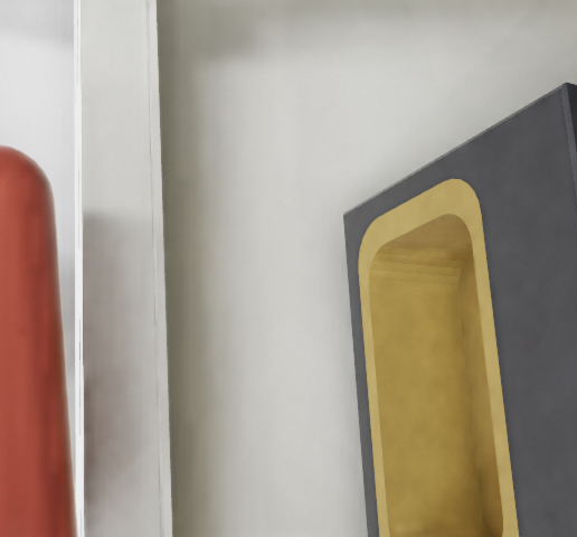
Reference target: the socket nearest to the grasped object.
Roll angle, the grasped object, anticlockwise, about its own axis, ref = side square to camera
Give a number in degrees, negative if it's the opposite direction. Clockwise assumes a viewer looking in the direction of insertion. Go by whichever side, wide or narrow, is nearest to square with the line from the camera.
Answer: 8
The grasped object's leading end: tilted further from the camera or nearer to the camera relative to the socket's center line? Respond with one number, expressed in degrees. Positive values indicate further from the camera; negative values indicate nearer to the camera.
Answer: 1
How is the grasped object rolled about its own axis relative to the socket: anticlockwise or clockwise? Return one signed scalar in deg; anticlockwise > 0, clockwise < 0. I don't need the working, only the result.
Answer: 0
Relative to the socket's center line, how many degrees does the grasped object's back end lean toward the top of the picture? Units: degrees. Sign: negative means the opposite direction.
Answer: -4
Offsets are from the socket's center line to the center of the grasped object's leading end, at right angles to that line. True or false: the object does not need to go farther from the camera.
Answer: False
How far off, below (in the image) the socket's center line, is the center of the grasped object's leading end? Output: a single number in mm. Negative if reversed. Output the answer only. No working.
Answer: -1.2
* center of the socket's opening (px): [428, 389]
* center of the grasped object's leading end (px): [46, 385]
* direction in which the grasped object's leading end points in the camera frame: [0.79, 0.01, 0.61]
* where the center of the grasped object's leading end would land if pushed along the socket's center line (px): [444, 383]
